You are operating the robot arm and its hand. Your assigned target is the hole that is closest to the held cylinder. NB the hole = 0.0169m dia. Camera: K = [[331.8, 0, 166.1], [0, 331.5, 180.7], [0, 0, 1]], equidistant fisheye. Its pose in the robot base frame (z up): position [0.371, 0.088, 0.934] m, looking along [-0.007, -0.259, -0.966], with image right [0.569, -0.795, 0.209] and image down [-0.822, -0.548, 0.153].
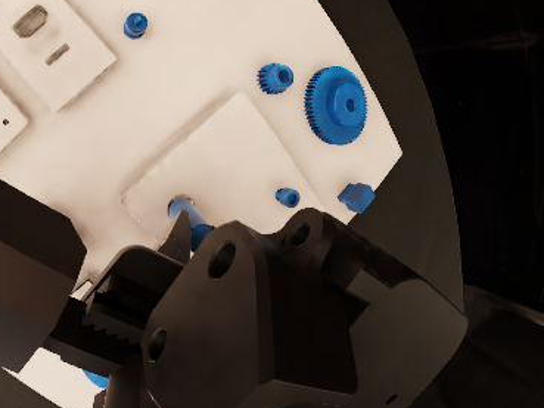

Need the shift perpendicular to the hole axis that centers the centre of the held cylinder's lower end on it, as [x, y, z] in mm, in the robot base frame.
[0.6, 0.2, 0.0]
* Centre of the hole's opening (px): [181, 209]
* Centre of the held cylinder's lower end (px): [181, 210]
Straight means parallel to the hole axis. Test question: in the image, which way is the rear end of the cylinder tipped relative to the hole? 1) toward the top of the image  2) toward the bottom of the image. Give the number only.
2
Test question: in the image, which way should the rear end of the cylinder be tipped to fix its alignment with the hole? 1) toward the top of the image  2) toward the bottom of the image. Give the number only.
1
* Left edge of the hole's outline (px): [167, 209]
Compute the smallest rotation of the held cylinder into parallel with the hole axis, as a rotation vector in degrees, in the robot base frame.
[0, 4, 0]
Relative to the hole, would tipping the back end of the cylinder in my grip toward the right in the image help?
Yes
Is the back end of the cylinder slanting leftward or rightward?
It slants leftward.
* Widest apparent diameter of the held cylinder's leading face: 25 px
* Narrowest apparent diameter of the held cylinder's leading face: 24 px
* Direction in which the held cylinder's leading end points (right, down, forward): [-0.16, -0.21, 0.96]
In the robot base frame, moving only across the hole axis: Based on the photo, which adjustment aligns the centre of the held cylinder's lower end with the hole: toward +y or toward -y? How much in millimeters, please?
+y, 0.2 mm
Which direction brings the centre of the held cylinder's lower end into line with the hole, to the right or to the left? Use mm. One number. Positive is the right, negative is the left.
0.2
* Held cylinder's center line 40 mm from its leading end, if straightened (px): [200, 228]
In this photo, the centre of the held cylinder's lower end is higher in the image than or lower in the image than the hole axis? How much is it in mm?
Lower, 0.6 mm
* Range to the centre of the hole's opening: 21.0 cm
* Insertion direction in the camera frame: [-0.21, -0.15, 0.97]
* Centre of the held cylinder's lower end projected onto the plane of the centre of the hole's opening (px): [180, 210]
